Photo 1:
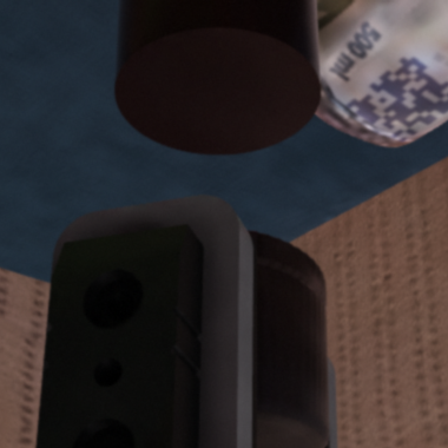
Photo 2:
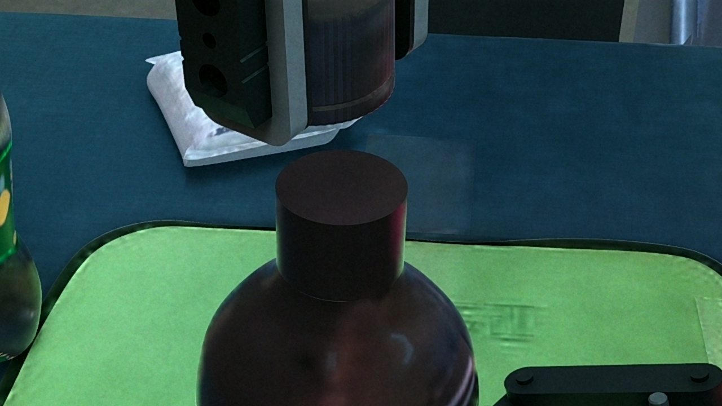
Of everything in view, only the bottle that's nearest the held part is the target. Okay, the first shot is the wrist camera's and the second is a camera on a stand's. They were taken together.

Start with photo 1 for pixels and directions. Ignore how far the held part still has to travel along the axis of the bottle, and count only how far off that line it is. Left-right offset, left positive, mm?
2.1 mm

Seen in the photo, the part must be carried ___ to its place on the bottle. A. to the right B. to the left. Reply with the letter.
A

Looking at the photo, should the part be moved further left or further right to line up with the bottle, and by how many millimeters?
Further right, 2.1 mm

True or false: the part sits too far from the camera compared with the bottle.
True

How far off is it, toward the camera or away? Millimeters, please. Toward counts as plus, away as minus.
-5.8 mm
